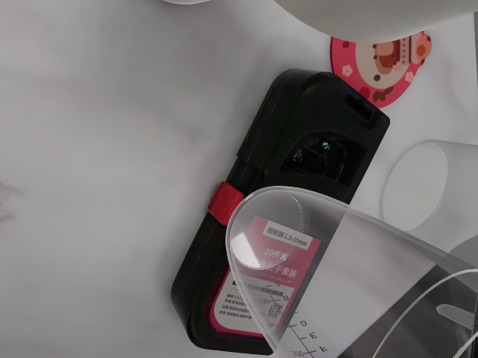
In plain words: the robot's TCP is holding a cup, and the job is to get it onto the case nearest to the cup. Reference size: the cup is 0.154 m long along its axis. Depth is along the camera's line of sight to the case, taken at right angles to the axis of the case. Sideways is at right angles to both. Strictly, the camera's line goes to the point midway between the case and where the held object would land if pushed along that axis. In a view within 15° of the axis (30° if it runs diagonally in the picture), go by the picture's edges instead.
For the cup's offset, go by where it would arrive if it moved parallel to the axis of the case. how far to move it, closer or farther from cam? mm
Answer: farther, 21.1 mm
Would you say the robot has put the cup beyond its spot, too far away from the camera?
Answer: No
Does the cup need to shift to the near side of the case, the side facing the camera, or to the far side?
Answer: far
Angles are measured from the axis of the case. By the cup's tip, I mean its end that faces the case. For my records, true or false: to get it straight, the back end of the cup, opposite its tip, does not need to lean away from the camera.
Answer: False
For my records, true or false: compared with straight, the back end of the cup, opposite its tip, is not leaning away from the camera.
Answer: True
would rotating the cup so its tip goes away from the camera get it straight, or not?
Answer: no
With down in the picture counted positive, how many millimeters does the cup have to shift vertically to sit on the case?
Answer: -15.9 mm
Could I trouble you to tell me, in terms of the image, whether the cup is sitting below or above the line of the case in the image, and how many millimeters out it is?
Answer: Below, 15.9 mm
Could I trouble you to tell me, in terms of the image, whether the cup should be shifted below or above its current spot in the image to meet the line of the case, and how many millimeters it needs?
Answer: Above, 15.9 mm
